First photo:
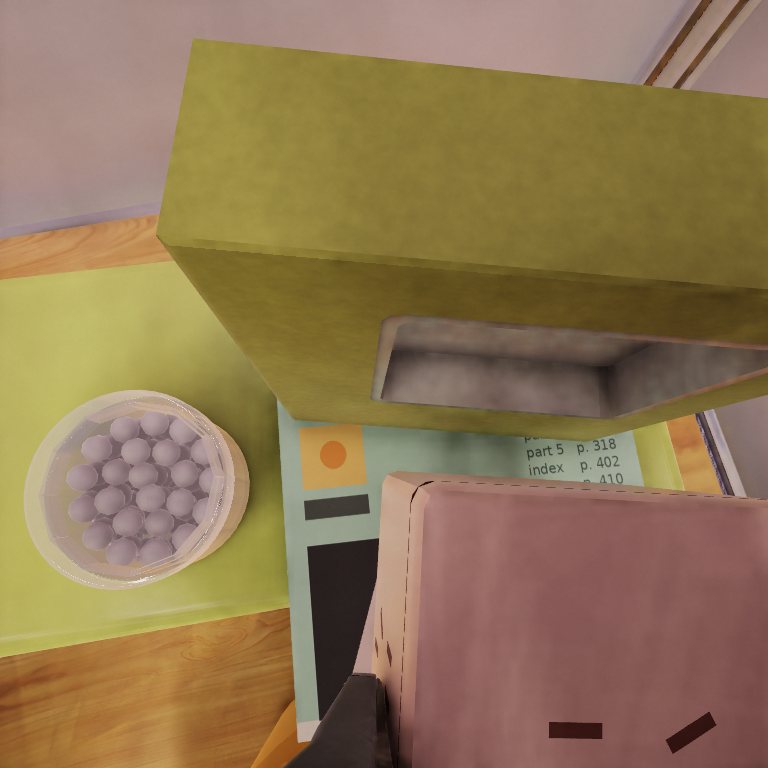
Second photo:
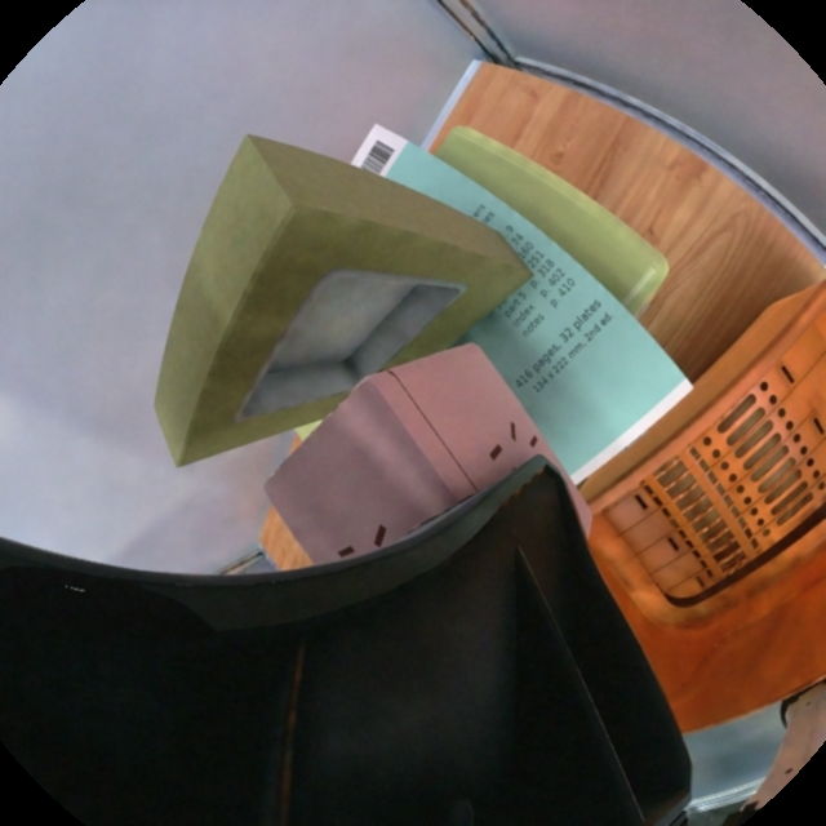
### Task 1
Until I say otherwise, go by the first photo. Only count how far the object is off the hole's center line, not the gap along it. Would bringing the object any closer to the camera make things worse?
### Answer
Yes
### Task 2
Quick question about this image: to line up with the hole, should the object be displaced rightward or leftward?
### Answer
It should be displaced leftward.
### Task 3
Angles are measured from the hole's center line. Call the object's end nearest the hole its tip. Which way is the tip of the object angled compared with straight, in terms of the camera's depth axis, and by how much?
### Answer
Toward the camera, 4.9°
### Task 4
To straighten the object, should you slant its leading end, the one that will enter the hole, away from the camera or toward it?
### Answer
away
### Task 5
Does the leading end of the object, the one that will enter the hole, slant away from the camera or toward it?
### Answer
toward
